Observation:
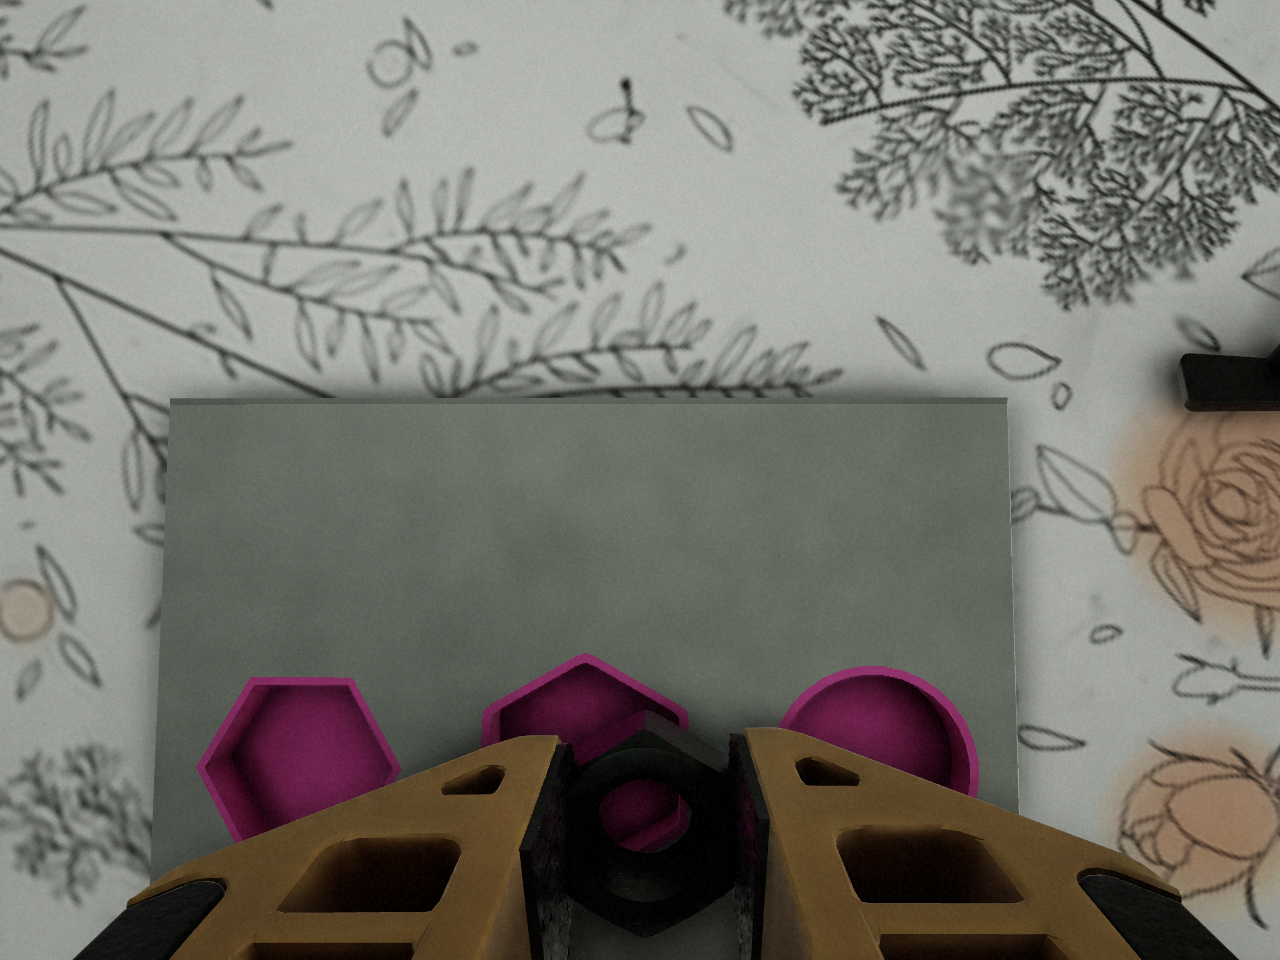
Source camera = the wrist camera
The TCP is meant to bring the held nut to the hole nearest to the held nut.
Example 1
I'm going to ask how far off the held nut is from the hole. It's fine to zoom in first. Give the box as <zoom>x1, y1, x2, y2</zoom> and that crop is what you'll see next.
<zoom>430, 370, 1020, 960</zoom>
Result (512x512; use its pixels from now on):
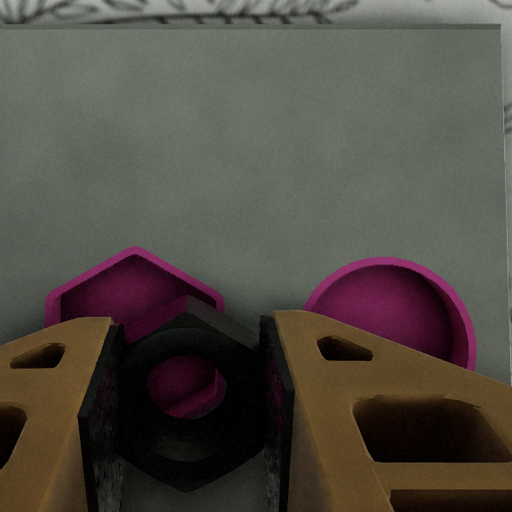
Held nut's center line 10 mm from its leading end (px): x=186, y=403

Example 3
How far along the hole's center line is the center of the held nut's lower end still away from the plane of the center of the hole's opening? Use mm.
Hard to tell when looking along the axis: probably 0 to 11 mm. A look from the side would settle it.
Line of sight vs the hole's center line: 14°
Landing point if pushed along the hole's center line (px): x=187, y=367
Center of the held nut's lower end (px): x=187, y=374
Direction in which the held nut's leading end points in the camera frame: [0.02, 0.03, 1.00]

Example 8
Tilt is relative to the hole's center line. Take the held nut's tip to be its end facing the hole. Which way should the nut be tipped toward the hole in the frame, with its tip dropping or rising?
dropping

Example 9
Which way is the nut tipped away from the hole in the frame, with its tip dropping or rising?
rising
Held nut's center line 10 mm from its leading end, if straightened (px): x=186, y=399

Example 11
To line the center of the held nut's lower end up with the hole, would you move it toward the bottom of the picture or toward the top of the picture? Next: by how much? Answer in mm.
2.5 mm up

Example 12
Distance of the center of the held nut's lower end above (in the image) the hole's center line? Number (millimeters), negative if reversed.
-2.5

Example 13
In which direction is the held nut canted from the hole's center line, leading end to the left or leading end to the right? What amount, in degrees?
0°
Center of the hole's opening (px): x=134, y=347
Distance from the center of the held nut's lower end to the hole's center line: 7.2 mm
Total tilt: 3°
